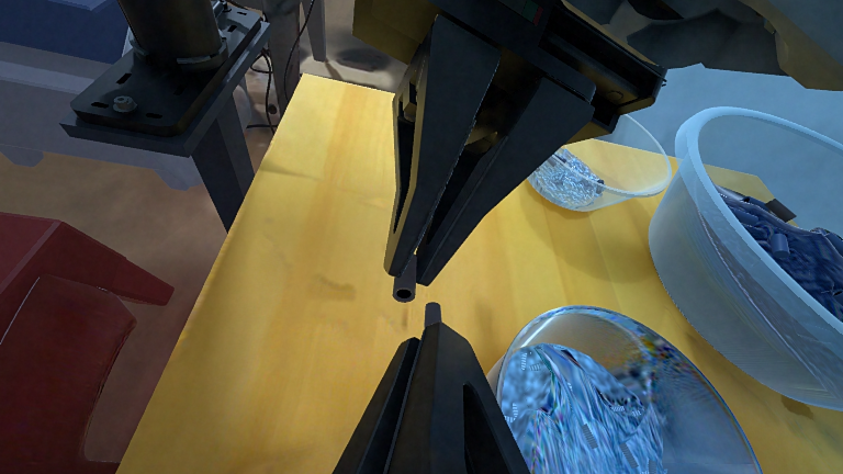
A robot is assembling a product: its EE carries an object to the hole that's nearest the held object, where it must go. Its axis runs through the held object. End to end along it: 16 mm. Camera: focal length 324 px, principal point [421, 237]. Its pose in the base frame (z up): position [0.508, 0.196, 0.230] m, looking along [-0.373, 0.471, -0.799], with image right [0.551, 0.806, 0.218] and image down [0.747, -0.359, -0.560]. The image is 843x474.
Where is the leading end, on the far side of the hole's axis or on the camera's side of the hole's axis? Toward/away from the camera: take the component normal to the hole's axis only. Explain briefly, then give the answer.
Leading end at [432, 306], hole at [404, 295]
Gap along the axis ≈ 16.4 mm
Pushed straight in, it lands at [433, 267]
Its miss has a component of 29.6 px towards the camera
Scale that way ≈ 1.95 px/mm
Offset = 29.6 / 1.95 = 15.2 mm
=> camera's side
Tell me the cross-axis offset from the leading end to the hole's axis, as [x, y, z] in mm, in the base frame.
[-1.0, -7.8, -16.2]
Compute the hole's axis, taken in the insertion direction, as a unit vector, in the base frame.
[-0.74, 0.62, -0.25]
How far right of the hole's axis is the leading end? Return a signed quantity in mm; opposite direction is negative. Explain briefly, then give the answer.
Leading end at [432, 306], hole at [404, 295]
Gap along the axis ≈ 16.4 mm
Pushed straight in, it lands at [433, 267]
Its miss has a component of 27.6 px right
Scale that way ≈ 2.85 px/mm
Offset = 27.6 / 2.85 = 9.7 mm
=> 9.7
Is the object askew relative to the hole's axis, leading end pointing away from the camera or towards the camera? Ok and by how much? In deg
towards, 5°
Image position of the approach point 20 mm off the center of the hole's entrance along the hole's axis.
[398, 343]
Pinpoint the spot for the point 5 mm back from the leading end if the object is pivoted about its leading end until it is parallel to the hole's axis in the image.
[432, 320]
